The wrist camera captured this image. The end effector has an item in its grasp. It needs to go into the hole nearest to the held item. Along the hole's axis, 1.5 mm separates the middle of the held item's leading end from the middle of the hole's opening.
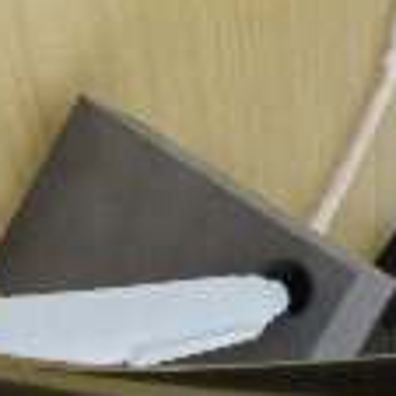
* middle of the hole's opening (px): (283, 288)
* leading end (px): (272, 297)
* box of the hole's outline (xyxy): [255, 258, 311, 318]
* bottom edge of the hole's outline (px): (279, 318)
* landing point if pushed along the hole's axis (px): (275, 298)

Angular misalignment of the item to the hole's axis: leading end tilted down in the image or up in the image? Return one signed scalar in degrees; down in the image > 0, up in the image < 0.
-7

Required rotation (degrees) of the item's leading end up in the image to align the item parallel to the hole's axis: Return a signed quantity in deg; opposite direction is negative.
-7

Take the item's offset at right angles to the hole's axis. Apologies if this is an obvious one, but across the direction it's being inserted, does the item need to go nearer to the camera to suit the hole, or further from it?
nearer

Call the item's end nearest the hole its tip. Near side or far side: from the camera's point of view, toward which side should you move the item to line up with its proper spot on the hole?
Near side

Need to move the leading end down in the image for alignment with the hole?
no

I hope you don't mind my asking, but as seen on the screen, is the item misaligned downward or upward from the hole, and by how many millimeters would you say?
Downward, 2 mm

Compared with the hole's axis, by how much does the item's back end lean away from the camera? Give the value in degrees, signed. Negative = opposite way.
-2
